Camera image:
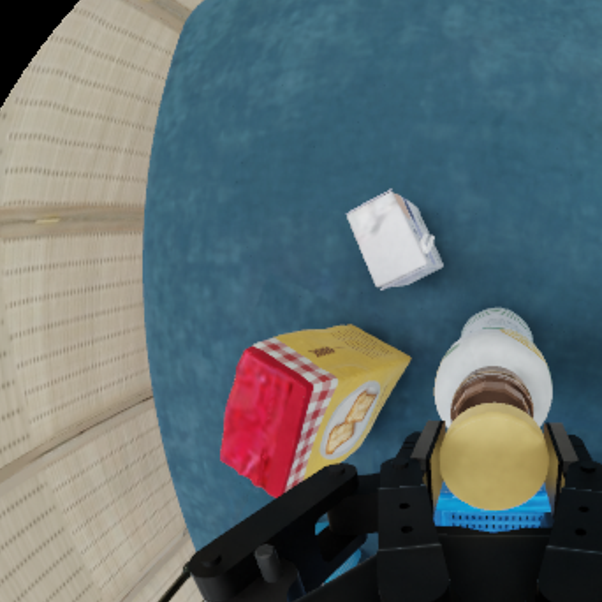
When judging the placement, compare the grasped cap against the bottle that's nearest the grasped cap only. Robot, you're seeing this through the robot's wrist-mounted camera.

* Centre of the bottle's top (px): (491, 425)
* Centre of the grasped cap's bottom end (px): (494, 450)
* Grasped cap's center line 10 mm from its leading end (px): (493, 461)
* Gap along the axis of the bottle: 0.0188 m
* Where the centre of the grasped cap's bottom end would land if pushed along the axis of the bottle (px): (495, 432)
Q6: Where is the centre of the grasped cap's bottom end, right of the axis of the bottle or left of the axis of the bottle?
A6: Right
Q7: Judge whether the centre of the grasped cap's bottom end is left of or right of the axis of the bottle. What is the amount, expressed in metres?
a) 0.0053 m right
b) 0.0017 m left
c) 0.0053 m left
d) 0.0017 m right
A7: d
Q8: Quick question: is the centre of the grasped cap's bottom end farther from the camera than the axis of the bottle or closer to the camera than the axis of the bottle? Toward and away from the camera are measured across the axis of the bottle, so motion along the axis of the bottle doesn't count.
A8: Farther
